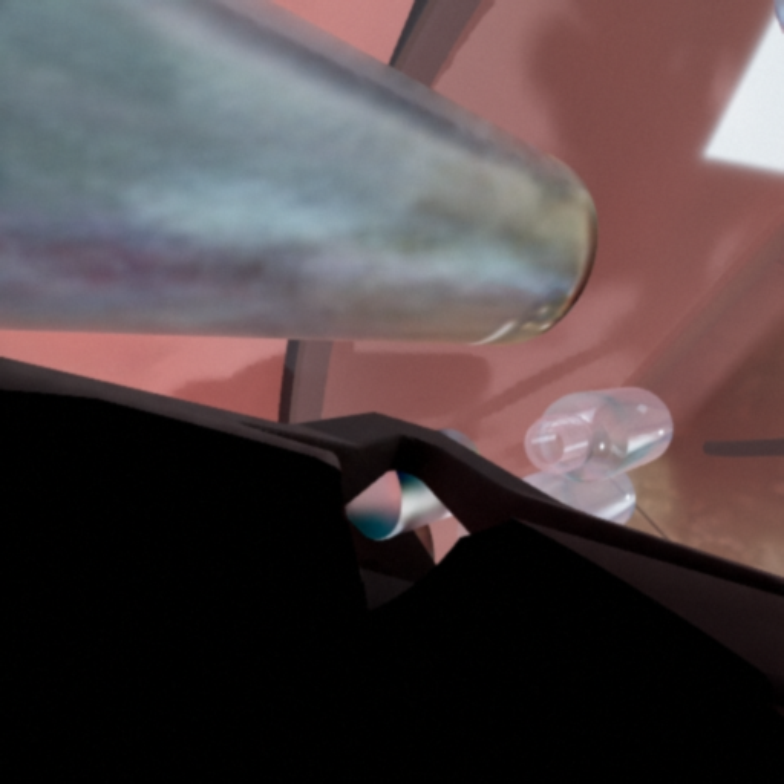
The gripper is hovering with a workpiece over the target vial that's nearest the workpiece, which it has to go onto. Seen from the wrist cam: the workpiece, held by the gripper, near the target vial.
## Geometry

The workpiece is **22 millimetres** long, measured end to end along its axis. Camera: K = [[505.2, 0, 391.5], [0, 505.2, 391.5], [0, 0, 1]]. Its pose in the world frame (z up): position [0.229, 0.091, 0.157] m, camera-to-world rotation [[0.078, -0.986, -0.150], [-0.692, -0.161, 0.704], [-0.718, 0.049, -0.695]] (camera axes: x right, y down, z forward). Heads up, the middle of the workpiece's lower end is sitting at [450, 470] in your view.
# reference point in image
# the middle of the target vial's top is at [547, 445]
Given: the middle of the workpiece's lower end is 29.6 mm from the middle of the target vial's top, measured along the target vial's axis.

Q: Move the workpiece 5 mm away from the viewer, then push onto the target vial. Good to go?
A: No. That move goes the wrong way. Move the workpiece 5 mm toward the viewer. Then guide it straight on.
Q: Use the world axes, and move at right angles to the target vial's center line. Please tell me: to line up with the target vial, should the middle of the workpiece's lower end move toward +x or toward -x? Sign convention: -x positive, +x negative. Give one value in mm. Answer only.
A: -2
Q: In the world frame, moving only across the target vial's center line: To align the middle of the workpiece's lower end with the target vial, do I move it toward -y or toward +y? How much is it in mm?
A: 4 mm -y
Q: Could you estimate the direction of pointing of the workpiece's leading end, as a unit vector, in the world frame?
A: [0.00, -0.01, -1.00]
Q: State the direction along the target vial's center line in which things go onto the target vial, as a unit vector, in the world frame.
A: [0.00, 0.00, -1.00]
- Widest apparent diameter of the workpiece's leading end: 85 px
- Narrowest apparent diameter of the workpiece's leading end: 63 px
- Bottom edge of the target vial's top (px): [555, 472]
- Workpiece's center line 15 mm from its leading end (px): [396, 483]
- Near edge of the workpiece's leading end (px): [483, 462]
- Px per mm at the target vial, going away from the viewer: 3.9
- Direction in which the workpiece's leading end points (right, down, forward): [0.72, -0.05, 0.69]
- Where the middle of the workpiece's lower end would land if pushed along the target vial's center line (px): [529, 451]
